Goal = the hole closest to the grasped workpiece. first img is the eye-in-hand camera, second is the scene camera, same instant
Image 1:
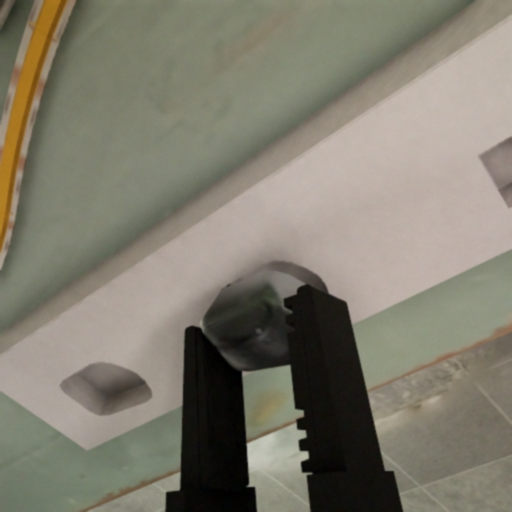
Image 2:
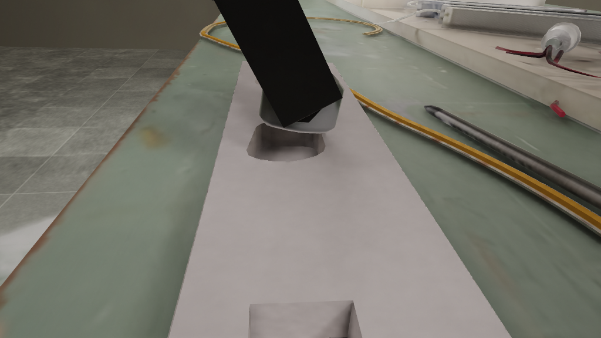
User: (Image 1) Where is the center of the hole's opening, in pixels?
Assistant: [276, 299]

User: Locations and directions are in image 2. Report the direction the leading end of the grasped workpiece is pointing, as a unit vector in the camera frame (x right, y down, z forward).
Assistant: [-0.17, 0.93, 0.31]

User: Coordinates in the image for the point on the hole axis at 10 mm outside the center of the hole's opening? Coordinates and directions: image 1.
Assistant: [273, 324]

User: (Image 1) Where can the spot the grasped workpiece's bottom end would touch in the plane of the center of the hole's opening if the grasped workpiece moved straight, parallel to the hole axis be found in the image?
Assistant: [276, 289]

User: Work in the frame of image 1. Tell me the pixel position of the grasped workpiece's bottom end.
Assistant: [275, 304]

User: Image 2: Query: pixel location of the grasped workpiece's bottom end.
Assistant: [296, 123]

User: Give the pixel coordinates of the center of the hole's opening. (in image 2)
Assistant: [285, 139]

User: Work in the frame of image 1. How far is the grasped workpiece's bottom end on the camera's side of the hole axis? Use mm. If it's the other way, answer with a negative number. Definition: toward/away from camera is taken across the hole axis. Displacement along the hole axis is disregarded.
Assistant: +4

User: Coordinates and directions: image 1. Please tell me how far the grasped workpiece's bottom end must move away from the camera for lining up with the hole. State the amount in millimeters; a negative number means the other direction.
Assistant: +4

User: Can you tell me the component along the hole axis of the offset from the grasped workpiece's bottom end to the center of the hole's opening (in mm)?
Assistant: 6

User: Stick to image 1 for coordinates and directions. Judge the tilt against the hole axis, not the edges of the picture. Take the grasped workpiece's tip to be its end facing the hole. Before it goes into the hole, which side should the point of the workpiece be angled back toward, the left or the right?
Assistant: It should be angled back toward the left.

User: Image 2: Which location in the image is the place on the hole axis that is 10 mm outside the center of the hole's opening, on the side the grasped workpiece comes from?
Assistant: [286, 108]

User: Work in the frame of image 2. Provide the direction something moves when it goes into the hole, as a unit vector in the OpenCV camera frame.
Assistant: [-0.04, 0.87, 0.49]

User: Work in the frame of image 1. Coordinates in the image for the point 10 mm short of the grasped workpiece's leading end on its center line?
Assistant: [263, 329]

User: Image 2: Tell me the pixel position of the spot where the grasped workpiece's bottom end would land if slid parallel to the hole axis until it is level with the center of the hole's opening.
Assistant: [295, 143]

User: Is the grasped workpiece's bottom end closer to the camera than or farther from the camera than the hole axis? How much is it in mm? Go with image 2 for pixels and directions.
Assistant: 2 mm closer

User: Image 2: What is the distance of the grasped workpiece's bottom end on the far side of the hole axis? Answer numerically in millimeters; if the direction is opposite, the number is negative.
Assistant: -2
